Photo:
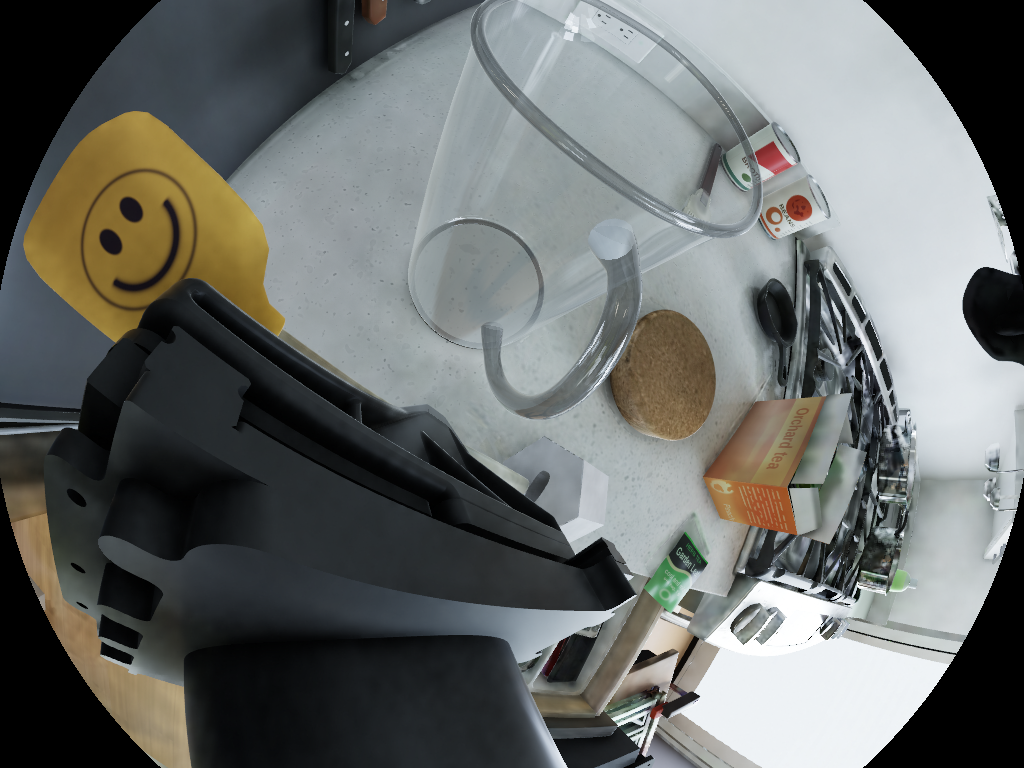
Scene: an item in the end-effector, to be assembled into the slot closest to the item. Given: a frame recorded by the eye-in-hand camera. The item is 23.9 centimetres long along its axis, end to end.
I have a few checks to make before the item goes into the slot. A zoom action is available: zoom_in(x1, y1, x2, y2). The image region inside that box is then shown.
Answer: zoom_in(470, 450, 570, 550)
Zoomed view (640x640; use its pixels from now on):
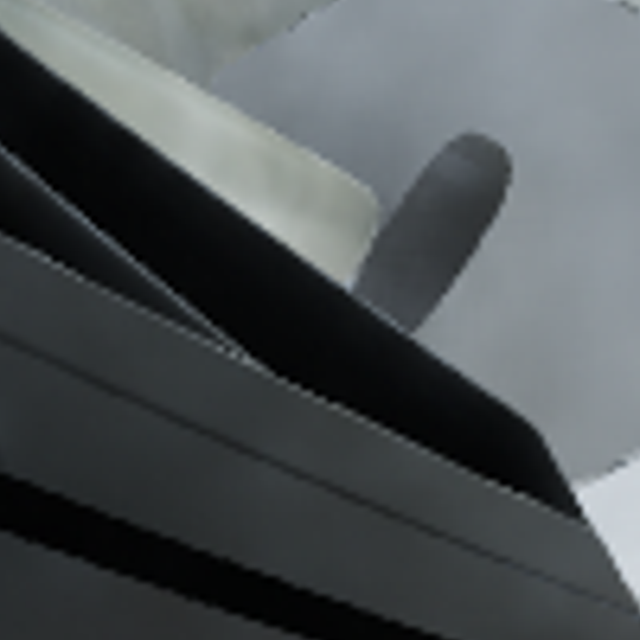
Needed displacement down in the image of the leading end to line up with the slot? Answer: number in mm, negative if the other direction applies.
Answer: -6.7
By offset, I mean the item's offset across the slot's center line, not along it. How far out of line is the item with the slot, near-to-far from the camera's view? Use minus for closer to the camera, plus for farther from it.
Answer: +2.4 mm
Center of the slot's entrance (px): [429, 238]
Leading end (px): [323, 278]
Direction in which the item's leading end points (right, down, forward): [0.50, 0.49, 0.71]
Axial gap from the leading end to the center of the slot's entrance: 9.7 mm
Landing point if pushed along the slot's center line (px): [381, 299]
